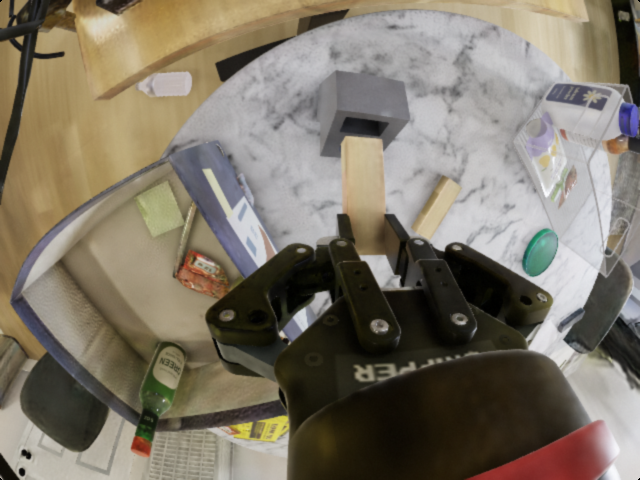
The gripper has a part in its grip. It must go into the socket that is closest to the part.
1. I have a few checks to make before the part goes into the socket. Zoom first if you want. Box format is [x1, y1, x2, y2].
[290, 60, 510, 280]
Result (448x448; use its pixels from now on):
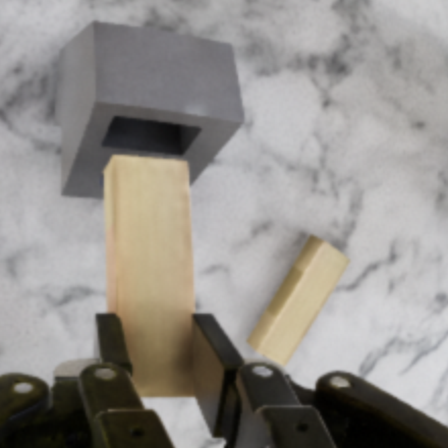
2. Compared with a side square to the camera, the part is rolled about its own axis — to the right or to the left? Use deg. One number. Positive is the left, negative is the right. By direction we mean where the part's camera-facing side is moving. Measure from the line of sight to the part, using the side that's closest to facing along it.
-17
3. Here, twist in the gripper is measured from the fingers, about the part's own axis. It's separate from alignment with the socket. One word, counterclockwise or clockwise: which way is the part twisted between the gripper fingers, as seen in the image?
clockwise
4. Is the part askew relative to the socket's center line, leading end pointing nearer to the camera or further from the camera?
nearer
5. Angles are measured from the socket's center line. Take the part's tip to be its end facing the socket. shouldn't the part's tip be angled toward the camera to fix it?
no
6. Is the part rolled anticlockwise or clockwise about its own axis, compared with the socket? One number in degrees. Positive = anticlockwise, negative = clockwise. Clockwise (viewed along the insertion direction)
1
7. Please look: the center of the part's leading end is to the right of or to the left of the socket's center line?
left
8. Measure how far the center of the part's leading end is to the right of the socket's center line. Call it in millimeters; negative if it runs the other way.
-2
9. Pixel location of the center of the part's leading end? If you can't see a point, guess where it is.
x=144, y=165
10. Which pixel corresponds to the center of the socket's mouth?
x=150, y=136
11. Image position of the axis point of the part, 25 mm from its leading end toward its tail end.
x=148, y=239
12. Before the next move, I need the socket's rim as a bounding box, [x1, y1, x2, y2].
[100, 115, 203, 156]
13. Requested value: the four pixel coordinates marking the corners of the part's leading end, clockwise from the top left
x=112, y=154, x=188, y=160, x=173, y=175, x=103, y=170
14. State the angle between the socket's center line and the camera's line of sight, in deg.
59°
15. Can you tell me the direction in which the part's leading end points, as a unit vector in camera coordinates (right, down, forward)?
[-0.01, -1.00, 0.02]
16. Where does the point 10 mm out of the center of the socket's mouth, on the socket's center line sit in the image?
x=152, y=162
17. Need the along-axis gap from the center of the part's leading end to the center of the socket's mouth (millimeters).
11 mm
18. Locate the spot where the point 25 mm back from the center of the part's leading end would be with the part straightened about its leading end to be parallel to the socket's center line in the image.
x=148, y=236
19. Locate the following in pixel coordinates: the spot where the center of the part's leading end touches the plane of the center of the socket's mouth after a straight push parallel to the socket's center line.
x=143, y=136
